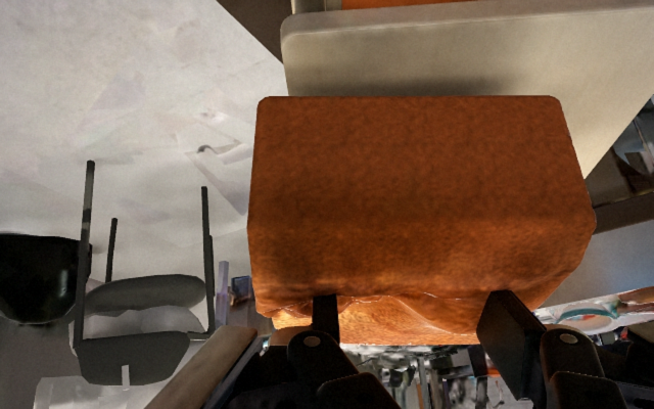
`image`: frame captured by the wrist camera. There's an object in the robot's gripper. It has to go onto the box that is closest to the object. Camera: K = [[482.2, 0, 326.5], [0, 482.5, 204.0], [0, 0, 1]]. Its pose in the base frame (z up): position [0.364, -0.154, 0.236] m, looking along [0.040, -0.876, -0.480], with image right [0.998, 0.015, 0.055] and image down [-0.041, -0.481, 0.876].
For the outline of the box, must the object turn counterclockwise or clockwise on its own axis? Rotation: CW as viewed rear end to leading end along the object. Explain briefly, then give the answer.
Across its leading end, its midline runs from (272, 178) to (502, 178)
Matched to the box, that would run from (273, 182) to (505, 174)
So it's rolled about 3° clockwise
Answer: Counterclockwise

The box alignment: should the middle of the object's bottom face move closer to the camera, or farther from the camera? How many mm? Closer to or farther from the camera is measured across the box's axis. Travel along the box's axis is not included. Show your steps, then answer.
Leading end at (388, 178), box at (457, 152)
Gap along the axis ≈ 17.4 mm
Pushed straight on, it lands at (383, 145)
Its miss has a component of 20.9 px closer to the camera
Scale that way ≈ 1.22 px/mm
Offset = 20.9 / 1.22 = 17.1 mm
Answer: 17.1 mm farther

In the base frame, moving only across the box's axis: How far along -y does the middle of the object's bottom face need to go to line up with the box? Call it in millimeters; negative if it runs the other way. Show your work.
Move right ≈ 31.9 mm, along [0.96, 0.28, 0.00]
Move farther from the camera ≈ 17.0 mm, along [0.28, -0.96, 0.00]
y: 31.9 × 0.28 + 17.0 × -0.96 = -7.4 mm
Answer: +7.4

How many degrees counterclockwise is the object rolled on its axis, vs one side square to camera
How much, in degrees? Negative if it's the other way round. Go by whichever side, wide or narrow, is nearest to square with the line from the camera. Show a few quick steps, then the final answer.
Across its leading end, its midline runs from (272, 178) to (502, 178)
Square to the camera, that would run from (275, 189) to (508, 167)
So it's rolled about 10° clockwise
Answer: -10

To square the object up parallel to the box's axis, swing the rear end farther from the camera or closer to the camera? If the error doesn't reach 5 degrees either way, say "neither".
neither

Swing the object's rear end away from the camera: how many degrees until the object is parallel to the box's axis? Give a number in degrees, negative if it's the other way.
+1

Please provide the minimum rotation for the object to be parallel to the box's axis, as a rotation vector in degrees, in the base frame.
[1, 2, 0]

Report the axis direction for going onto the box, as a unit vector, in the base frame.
[0.00, 0.00, -1.00]
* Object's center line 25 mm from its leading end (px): (393, 230)
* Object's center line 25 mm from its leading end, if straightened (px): (395, 231)
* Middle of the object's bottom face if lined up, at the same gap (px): (465, 184)
